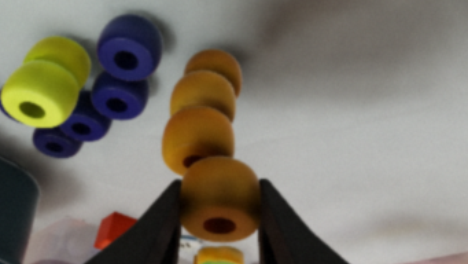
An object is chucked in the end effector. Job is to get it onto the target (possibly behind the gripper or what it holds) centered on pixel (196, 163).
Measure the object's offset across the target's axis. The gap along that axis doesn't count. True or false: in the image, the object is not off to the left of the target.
True
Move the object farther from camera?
No
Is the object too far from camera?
Yes
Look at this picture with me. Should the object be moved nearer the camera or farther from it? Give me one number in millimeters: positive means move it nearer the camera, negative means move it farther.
+1.5 mm
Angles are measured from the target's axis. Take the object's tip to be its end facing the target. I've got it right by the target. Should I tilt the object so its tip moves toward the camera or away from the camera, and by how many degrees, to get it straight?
Tip toward the camera, 5°
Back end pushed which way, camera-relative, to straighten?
Away from the camera.
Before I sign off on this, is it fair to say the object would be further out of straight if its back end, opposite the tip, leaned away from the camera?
No
